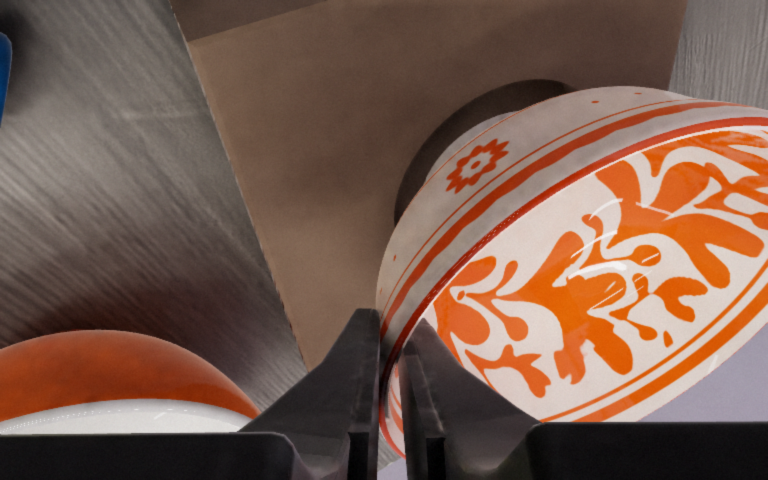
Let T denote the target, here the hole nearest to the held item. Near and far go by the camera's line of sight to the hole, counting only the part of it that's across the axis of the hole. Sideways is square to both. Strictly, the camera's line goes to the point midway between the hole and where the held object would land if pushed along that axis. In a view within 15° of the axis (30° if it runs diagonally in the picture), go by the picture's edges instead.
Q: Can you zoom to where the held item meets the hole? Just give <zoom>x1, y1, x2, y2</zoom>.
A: <zoom>230, 0, 670, 440</zoom>
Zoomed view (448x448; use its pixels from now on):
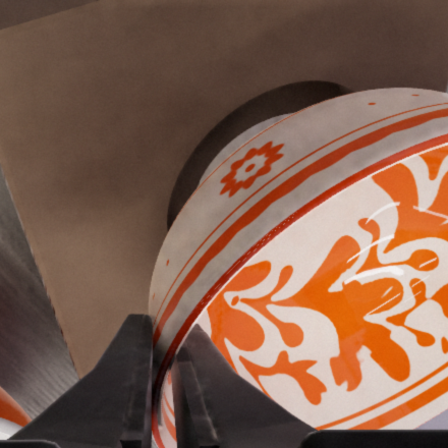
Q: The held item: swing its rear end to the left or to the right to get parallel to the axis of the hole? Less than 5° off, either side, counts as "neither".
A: neither
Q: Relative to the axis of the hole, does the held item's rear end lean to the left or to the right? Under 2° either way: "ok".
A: left
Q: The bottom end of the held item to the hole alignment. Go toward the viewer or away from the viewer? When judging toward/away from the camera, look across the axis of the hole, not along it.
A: away
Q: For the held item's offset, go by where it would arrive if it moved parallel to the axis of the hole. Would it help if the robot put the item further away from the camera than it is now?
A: Yes
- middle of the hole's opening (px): [276, 191]
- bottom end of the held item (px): [272, 187]
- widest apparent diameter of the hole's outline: 243 px
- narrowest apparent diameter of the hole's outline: 158 px
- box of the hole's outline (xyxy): [167, 81, 376, 281]
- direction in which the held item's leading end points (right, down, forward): [-0.33, -0.65, 0.68]
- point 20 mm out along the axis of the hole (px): [312, 231]
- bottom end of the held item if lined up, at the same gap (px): [282, 198]
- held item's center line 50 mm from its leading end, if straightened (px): [380, 304]
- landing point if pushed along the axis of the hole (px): [265, 180]
